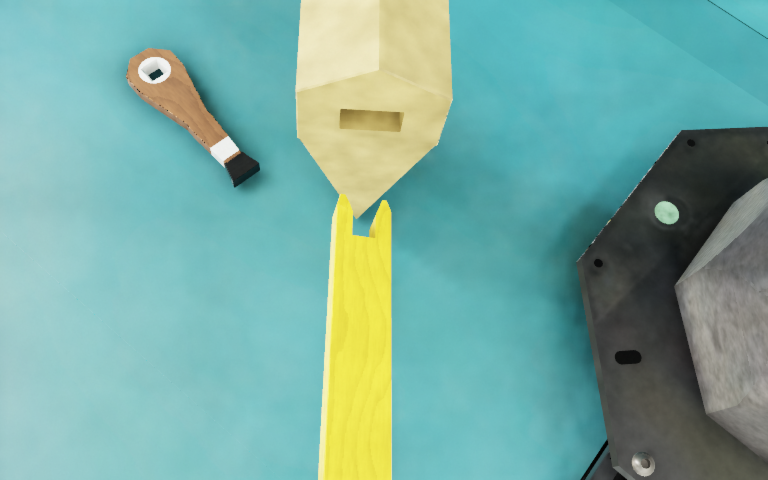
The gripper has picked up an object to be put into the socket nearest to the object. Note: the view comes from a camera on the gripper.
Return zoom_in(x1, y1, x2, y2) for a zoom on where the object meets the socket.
zoom_in(160, 50, 500, 390)
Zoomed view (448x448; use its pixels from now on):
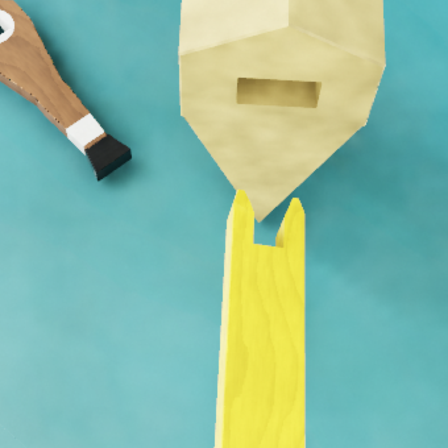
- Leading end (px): (265, 200)
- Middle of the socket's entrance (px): (278, 93)
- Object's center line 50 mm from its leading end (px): (261, 381)
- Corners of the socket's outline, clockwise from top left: (237, 77), (322, 82), (316, 108), (235, 103)
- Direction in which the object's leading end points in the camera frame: [0.00, -0.84, 0.55]
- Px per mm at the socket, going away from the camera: 2.0
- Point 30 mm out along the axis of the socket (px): (277, 196)
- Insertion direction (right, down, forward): [0.00, -0.92, 0.38]
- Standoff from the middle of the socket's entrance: 30.3 mm
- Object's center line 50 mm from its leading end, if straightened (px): (262, 395)
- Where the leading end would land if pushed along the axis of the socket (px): (267, 97)
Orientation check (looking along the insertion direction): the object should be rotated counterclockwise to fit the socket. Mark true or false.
True
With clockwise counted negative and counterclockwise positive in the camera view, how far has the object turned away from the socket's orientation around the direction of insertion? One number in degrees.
-8.5°
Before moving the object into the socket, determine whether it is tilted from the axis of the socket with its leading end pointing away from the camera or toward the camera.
Away
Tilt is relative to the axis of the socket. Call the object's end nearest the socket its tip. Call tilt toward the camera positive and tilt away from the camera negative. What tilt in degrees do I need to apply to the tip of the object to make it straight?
+10.7°
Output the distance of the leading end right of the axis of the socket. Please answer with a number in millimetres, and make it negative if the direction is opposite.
-2.8
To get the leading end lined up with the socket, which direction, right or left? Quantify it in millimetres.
Right, 2.8 mm
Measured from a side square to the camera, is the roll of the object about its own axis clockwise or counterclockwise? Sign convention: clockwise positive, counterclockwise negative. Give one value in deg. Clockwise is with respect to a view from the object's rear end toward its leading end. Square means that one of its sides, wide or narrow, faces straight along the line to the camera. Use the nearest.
11.7
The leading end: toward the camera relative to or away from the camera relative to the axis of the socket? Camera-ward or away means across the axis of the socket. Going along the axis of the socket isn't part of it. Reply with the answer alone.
Away
